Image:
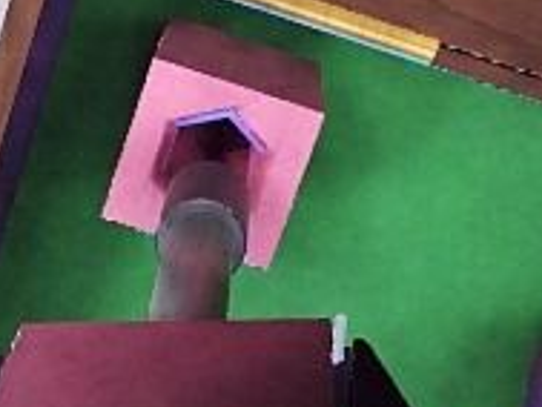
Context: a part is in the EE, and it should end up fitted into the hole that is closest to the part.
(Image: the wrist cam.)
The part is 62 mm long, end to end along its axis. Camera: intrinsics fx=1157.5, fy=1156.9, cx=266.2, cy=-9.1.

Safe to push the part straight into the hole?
Yes. It's lined up and straight, so slide it straight in.
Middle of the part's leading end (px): (208, 199)
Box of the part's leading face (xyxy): [166, 159, 250, 239]
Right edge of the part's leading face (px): (249, 207)
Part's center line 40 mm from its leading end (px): (182, 351)
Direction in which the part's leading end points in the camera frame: [0.02, -0.21, 0.98]
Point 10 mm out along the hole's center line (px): (207, 193)
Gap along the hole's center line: 11.9 mm
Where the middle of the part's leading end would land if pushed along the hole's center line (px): (213, 167)
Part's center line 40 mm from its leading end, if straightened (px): (181, 355)
